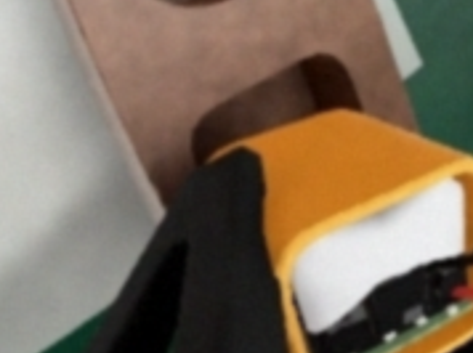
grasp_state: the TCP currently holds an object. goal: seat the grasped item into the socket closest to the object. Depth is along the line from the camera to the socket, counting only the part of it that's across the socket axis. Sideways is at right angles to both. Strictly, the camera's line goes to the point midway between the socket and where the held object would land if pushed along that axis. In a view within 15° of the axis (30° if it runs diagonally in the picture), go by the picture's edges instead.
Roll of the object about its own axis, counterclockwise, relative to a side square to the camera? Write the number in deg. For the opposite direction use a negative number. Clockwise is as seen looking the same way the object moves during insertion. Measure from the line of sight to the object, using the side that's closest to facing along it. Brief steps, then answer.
Across its leading end, its midline runs from [210, 231] to [370, 169]
Square to the camera, that would run from [234, 266] to [352, 132]
So it's rolled about 32° clockwise
Answer: -32

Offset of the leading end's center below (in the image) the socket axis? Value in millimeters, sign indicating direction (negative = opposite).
7.2

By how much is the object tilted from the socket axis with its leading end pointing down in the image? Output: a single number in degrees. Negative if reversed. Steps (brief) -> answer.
Leading end at [294, 200]
30 mm back along its center line: [390, 278]
If it were straight, that would be at [401, 255]
The difference has a component of 26.2 px down in the image
At about 7.19 px/mm, that's 26.2 / 7.19 = 3.6 mm
Its back end leans asin(3.6 / 30) = 7° that way, so its leading end points up in the image
Answer: -7

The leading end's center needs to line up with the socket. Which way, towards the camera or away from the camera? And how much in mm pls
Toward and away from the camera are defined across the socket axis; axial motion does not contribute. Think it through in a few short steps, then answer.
Leading end at [294, 200], socket at [293, 157]
Gap along the axis ≈ 17.0 mm
Pushed straight in, it lands at [252, 176]
Its miss has a component of 28.2 px towards the camera
Scale that way ≈ 4.34 px/mm
Offset = 28.2 / 4.34 = 6.5 mm
Answer: Away, 6.5 mm

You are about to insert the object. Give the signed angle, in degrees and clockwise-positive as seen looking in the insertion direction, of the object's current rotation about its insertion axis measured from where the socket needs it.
+9°

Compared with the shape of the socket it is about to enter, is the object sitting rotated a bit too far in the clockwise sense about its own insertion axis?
Yes
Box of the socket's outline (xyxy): [192, 54, 379, 259]
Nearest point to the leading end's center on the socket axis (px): [339, 176]
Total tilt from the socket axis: 7°
